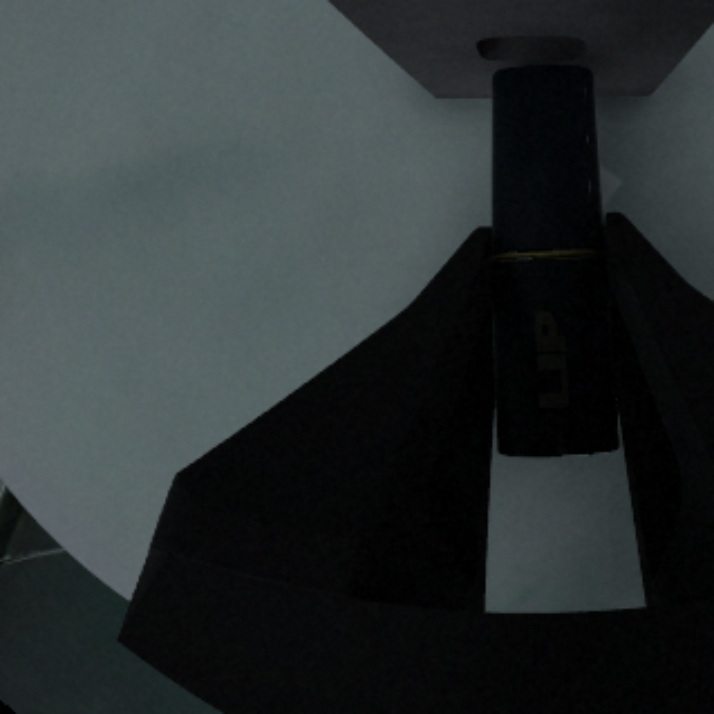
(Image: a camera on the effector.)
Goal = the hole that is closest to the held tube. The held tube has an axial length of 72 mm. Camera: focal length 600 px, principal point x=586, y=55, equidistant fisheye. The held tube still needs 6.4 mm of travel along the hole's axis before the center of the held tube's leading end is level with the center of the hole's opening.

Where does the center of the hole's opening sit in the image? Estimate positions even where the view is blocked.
x=531, y=49

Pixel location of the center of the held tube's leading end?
x=543, y=84

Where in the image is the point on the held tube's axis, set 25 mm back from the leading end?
x=546, y=201

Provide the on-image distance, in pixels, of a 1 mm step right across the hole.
4.9

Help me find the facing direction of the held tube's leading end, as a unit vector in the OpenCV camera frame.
[-0.06, -0.87, 0.48]

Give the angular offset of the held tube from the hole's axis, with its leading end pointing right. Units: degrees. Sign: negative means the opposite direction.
-0.7

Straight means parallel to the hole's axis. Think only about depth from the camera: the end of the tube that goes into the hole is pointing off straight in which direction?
Away from the camera

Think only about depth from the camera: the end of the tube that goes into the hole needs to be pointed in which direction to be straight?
Toward the camera

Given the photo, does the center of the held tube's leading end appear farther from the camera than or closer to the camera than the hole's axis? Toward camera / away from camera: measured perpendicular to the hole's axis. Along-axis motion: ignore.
Farther

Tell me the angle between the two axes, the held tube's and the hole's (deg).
15.2
